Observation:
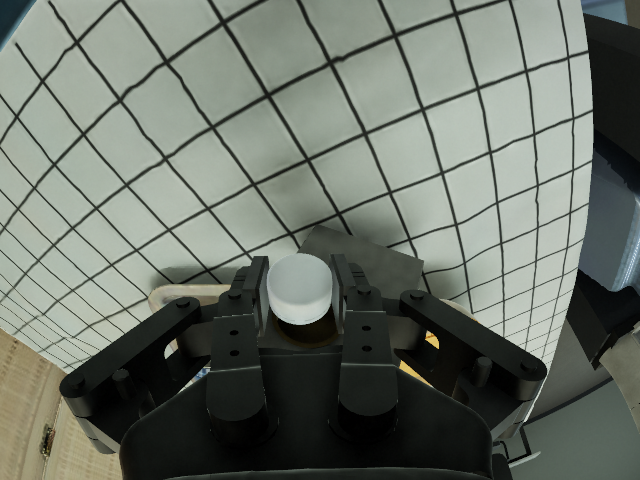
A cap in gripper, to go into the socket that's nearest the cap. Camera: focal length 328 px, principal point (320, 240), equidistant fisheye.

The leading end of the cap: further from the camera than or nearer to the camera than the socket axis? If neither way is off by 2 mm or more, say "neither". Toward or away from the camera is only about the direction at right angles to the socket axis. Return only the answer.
neither

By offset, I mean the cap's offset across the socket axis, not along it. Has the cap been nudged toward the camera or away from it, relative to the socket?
Away from it

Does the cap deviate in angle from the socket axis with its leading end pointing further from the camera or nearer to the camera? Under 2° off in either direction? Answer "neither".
further

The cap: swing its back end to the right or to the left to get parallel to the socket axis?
right
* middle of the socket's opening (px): (308, 316)
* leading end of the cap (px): (300, 297)
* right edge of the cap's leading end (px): (331, 300)
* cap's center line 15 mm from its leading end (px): (299, 279)
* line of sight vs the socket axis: 36°
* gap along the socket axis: 13.0 mm
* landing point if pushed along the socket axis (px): (298, 313)
